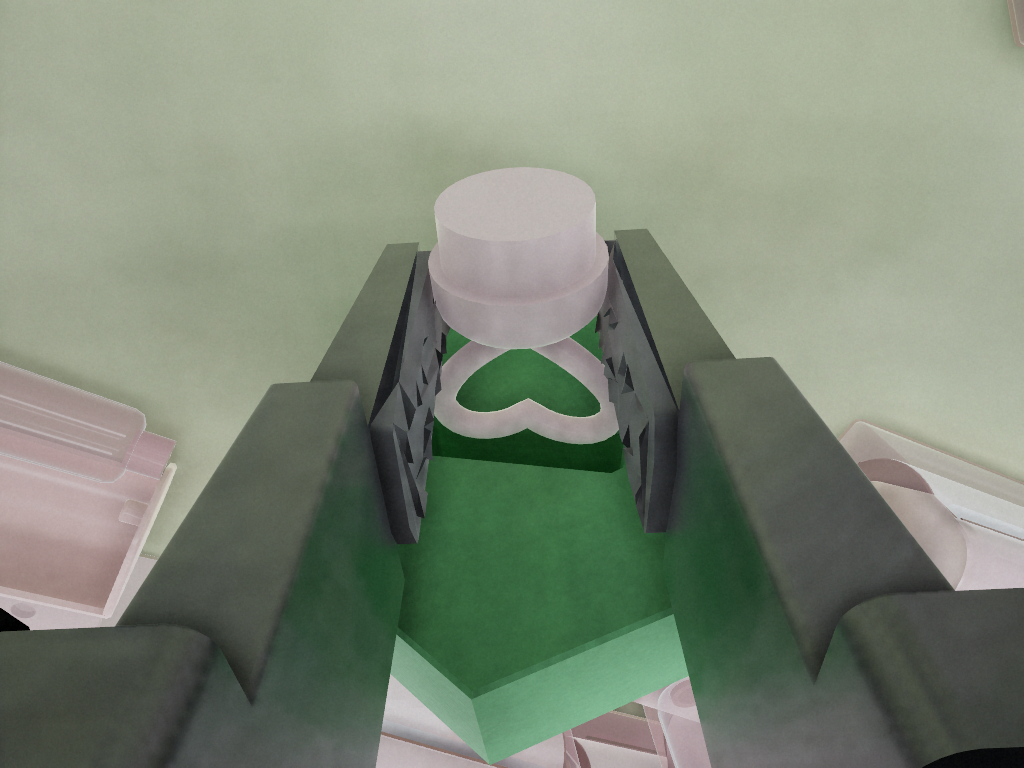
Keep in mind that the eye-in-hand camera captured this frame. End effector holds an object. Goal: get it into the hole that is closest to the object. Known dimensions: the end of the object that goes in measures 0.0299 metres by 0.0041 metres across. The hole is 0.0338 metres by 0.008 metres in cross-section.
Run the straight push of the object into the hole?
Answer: No. Swing the object's tail end 5° nearer to the camera, pivoting on its leading end. Move the object 2 mm to the left. Then push it straight in.
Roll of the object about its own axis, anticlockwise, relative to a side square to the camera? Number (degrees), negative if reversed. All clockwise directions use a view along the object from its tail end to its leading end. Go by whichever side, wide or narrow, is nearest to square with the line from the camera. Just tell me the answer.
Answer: -9
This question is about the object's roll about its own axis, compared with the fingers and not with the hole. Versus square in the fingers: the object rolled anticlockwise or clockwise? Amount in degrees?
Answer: clockwise, 9°
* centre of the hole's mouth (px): [518, 442]
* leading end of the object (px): [529, 437]
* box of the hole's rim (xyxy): [413, 416, 627, 472]
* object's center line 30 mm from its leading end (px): [518, 270]
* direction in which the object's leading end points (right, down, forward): [0.06, 0.75, 0.66]
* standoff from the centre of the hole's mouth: 1 mm
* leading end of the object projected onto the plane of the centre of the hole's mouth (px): [529, 439]
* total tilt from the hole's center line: 5°
